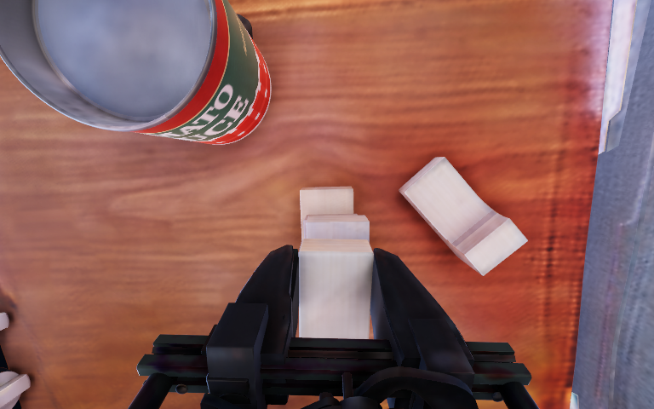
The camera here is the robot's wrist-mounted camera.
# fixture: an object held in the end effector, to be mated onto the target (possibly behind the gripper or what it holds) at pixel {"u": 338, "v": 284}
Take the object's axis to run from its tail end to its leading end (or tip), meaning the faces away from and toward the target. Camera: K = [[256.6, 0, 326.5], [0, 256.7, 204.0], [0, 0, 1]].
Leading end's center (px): [333, 299]
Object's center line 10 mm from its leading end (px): [334, 312]
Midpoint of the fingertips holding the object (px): [334, 272]
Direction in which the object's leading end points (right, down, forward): [0.01, -0.23, 0.97]
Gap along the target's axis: 2.1 mm
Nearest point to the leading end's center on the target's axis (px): [338, 286]
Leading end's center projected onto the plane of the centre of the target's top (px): [333, 297]
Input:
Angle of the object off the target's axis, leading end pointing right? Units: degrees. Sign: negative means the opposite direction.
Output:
0
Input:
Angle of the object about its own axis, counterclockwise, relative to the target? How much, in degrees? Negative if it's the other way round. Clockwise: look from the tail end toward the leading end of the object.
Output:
-2
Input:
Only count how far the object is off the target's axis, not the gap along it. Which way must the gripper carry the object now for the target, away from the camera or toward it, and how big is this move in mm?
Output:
Toward the camera, 6.7 mm.
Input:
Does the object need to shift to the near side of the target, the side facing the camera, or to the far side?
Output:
near
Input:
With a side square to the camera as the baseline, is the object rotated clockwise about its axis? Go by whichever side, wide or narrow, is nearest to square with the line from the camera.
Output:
Yes
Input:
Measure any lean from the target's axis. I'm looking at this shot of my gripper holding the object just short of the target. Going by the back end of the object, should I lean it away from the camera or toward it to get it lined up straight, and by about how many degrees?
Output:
Toward the camera, 4°
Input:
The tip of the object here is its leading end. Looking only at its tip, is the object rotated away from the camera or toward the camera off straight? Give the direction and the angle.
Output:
Toward the camera, 4°
